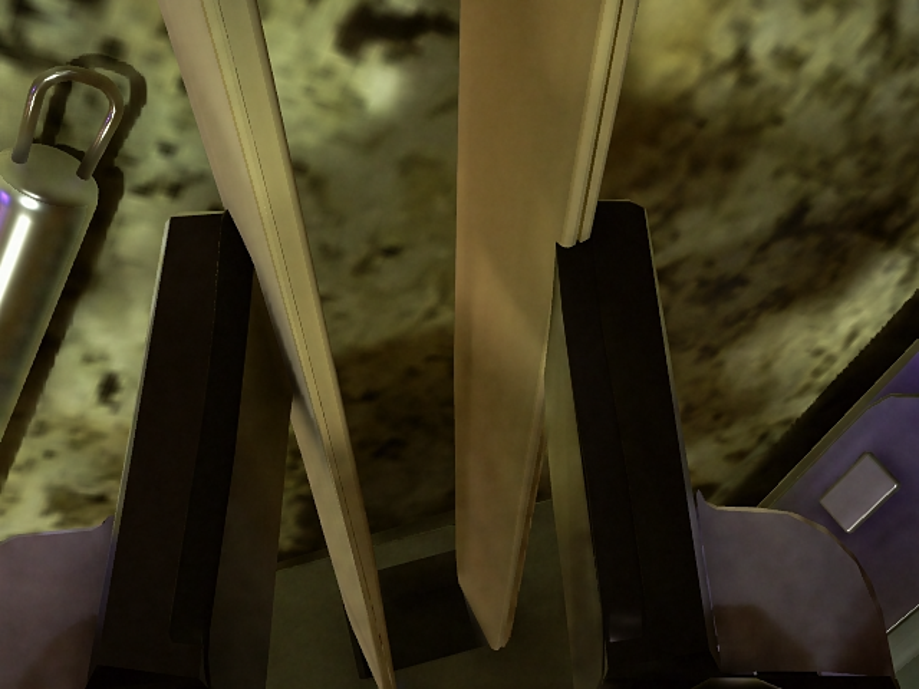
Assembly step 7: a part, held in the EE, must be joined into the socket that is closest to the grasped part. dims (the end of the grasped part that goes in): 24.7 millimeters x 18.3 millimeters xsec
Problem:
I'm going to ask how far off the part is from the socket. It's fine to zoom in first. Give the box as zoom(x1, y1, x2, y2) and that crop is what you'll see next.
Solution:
zoom(250, 339, 600, 689)
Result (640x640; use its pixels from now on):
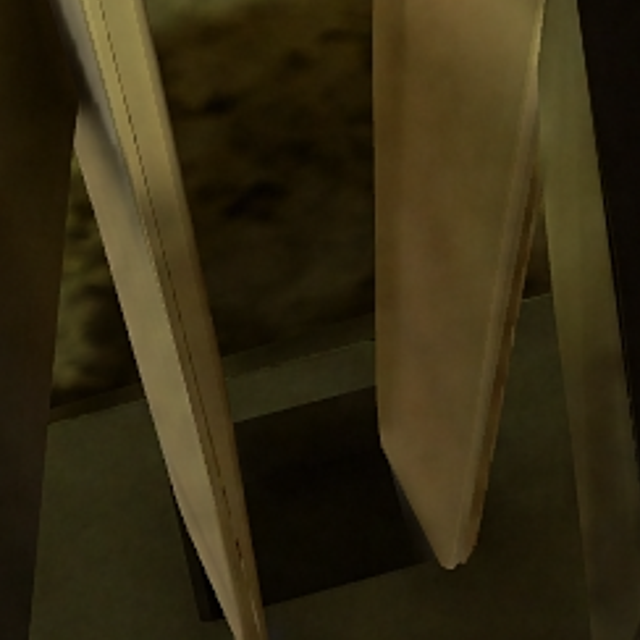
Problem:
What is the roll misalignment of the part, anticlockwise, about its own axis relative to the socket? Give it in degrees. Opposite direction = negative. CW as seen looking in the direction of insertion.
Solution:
+11
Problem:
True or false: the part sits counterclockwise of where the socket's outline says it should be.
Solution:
True.
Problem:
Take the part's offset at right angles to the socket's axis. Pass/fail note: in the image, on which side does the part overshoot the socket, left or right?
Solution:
Right
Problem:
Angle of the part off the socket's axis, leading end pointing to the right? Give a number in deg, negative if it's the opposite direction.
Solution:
0
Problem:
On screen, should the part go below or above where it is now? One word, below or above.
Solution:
above
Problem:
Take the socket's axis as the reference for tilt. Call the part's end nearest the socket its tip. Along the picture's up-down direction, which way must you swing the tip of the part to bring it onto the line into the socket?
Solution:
Upward
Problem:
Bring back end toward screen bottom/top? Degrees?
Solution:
Toward screen bottom, 5°
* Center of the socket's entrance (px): [298, 499]
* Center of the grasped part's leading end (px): [326, 545]
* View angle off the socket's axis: 10°
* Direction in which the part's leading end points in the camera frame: [-0.01, 0.48, 0.88]
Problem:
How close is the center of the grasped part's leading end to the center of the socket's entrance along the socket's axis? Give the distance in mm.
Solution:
Hard to tell when looking along the axis: roughly 0 to 22 mm. A side view would help.
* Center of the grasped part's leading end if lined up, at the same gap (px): [295, 480]
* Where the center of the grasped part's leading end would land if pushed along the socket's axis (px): [327, 562]
